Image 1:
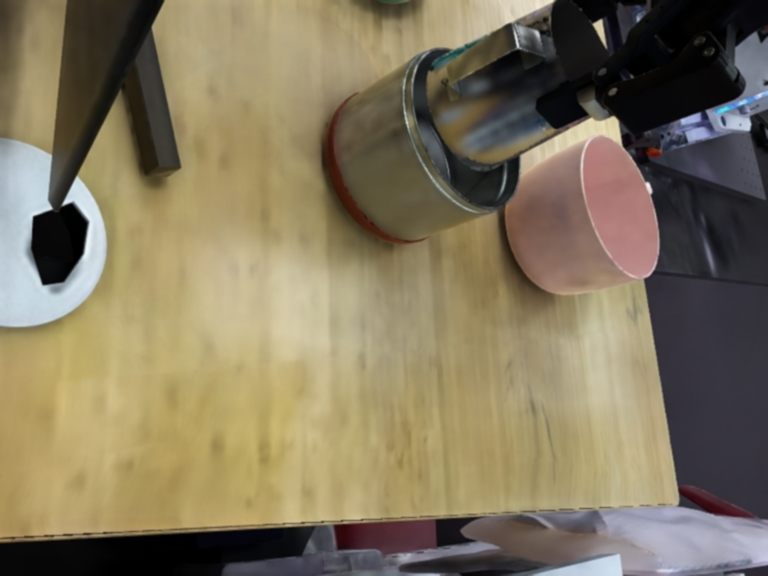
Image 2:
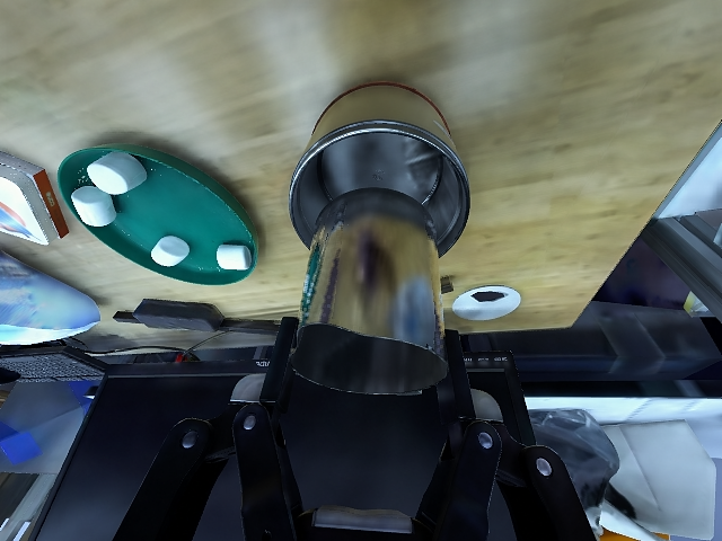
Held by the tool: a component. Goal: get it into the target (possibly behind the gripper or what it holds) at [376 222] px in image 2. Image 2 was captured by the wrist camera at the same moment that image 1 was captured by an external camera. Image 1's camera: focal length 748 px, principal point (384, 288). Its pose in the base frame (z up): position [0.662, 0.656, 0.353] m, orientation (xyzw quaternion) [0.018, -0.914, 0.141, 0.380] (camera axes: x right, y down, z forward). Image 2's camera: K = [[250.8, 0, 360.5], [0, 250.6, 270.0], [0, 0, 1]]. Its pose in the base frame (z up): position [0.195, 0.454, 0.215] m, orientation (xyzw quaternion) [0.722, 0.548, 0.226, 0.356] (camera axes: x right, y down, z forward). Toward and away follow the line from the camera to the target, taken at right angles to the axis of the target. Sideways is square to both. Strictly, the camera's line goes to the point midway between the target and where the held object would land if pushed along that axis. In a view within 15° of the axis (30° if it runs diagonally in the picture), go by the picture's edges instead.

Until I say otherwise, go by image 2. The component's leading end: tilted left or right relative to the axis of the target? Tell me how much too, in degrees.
0°

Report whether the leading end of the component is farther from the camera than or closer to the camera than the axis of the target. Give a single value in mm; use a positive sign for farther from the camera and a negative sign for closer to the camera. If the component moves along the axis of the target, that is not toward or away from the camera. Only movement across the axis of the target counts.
10.9

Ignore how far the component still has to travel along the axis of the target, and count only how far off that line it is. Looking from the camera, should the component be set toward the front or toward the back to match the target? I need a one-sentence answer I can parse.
It should be set toward the front.

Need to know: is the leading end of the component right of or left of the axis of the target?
Left

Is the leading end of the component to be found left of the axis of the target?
Yes

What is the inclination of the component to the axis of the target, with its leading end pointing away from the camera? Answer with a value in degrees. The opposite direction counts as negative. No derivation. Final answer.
1
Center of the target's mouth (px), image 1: (470, 127)
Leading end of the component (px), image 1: (466, 113)
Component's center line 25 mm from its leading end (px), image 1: (497, 97)
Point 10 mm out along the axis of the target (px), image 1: (482, 121)
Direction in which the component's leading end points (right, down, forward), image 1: [-0.71, 0.24, 0.66]
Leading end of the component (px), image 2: (373, 240)
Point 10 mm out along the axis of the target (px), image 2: (376, 232)
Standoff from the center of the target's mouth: 5.7 mm
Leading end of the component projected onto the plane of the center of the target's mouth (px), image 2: (374, 235)
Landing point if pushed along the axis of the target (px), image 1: (459, 117)
